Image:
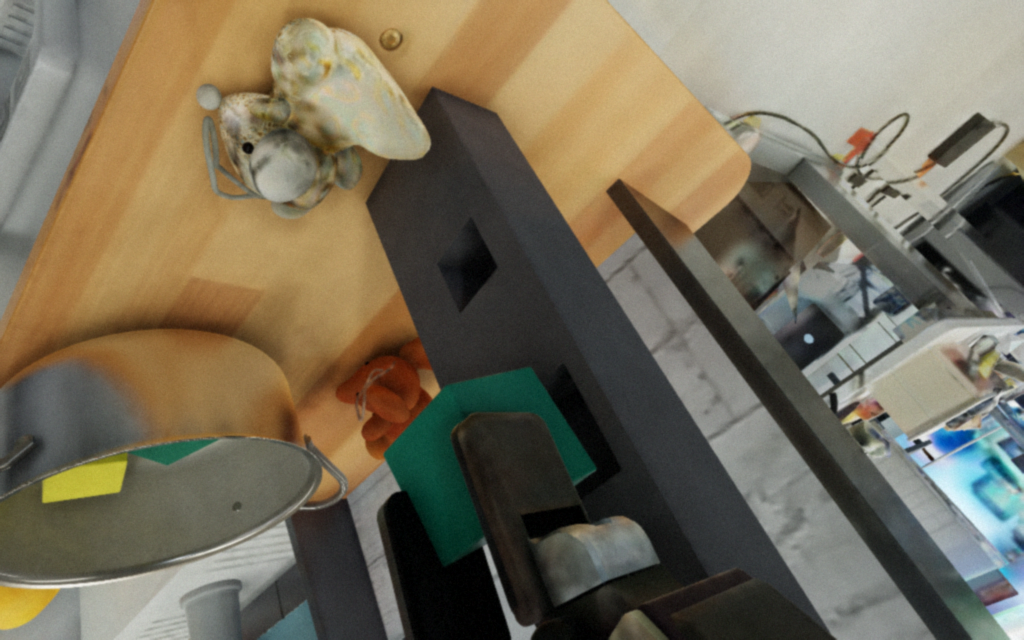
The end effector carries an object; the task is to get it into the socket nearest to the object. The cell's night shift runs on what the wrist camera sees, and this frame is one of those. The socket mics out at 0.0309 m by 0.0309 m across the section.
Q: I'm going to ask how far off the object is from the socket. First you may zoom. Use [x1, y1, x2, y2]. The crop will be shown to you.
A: [410, 280, 690, 560]
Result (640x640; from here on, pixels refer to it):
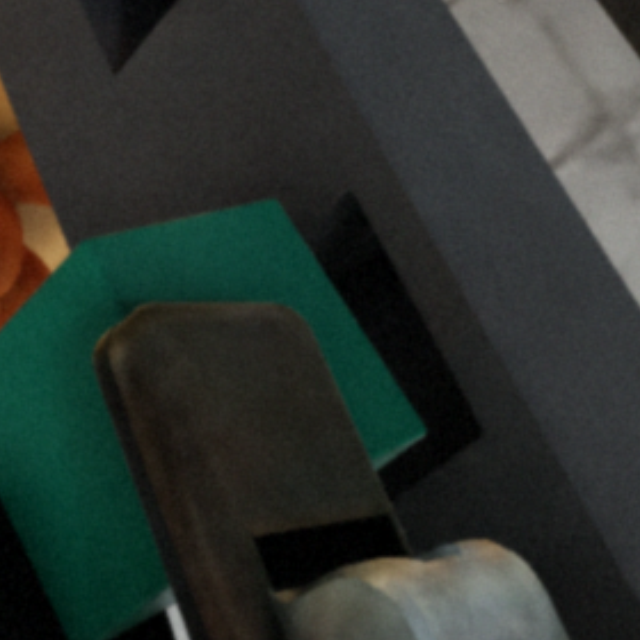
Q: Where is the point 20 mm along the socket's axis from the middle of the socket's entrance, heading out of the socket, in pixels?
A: [198, 394]
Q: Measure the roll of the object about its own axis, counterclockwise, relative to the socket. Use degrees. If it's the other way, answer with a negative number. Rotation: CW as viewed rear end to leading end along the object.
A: -1
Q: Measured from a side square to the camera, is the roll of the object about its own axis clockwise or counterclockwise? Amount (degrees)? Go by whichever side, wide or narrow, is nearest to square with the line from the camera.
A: counterclockwise, 14°
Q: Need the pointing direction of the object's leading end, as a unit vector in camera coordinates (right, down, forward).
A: [0.63, -0.07, 0.77]
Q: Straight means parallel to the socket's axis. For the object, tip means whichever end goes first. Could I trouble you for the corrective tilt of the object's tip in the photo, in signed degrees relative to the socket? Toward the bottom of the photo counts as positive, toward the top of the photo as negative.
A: +9°
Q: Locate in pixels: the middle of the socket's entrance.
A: [328, 377]
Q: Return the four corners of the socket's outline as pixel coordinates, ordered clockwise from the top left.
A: [202, 332], [351, 188], [484, 433], [306, 564]
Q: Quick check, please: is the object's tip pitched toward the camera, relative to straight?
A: No
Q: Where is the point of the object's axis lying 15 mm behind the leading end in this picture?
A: [177, 415]
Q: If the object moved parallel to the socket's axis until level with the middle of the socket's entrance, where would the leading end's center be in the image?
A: [323, 372]
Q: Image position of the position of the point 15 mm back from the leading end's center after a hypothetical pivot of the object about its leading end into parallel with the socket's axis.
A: [164, 392]
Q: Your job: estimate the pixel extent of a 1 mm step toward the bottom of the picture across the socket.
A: 9.0
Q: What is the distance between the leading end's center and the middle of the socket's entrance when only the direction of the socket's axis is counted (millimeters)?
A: 9.0 mm
